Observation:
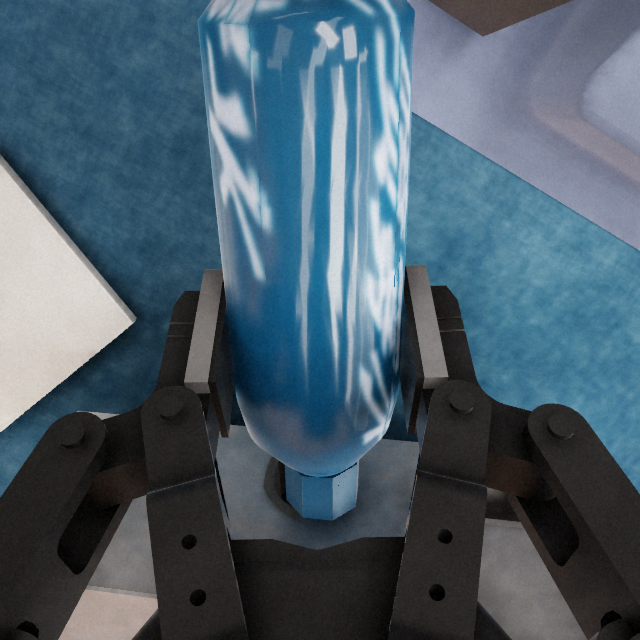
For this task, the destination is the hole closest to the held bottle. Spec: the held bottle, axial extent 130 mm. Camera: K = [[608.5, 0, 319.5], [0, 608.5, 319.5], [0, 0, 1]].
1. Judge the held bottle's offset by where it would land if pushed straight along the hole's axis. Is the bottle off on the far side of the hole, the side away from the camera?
No
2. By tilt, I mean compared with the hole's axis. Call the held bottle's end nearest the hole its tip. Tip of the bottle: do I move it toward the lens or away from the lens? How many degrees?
Away from the lens, 9°
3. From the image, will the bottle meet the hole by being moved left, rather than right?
Yes
